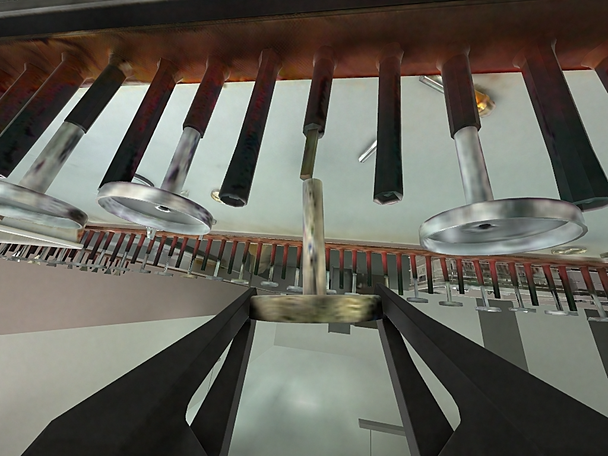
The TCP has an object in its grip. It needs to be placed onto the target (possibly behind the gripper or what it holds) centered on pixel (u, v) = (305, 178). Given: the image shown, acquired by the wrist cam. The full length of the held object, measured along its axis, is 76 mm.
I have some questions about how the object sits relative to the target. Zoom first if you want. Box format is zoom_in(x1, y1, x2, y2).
zoom_in(260, 150, 360, 250)
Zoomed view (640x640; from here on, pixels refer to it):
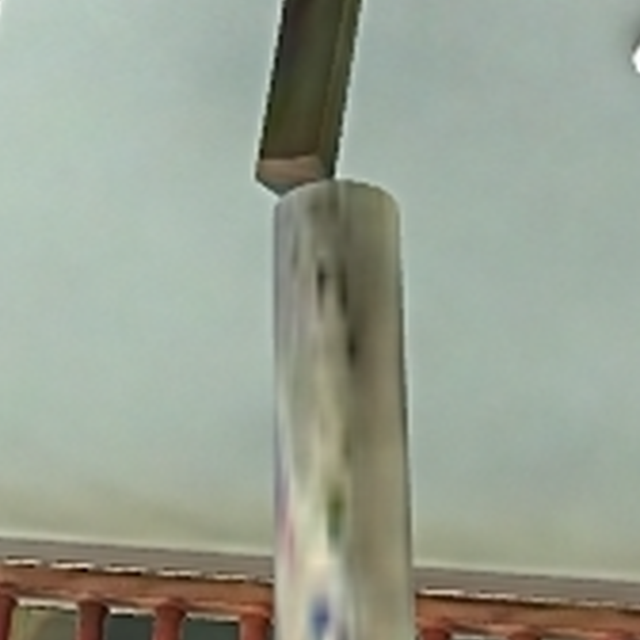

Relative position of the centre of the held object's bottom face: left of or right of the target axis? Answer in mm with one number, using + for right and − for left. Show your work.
Leading end at [336, 215], target at [294, 182]
Gap along the axis ≈ 6.7 mm
Pushed straight on, it lands at [342, 157]
Its miss has a component of 44.4 px right
Scale that way ≈ 9.86 px/mm
Offset = 44.4 / 9.86 = 4.5 mm
Answer: +4.5

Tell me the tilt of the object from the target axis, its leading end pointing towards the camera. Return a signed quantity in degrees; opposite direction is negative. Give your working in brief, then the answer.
If it were straight, the object would be seen about 58° from end-on
It's seen about 59° from end-on
Its tail end leans 59 - 58 = 1° farther from the camera, so its leading end points closer to the camera
Answer: +1

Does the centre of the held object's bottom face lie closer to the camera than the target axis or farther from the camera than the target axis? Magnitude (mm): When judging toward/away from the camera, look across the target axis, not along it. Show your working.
Leading end at [336, 215], target at [294, 182]
Gap along the axis ≈ 6.7 mm
Pushed straight on, it lands at [342, 157]
Its miss has a component of 30.6 px closer to the camera
Scale that way ≈ 5.73 px/mm
Offset = 30.6 / 5.73 = 5.3 mm
Answer: Closer, 5.3 mm
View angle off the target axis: 56°
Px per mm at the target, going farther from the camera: 5.5
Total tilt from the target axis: 6°
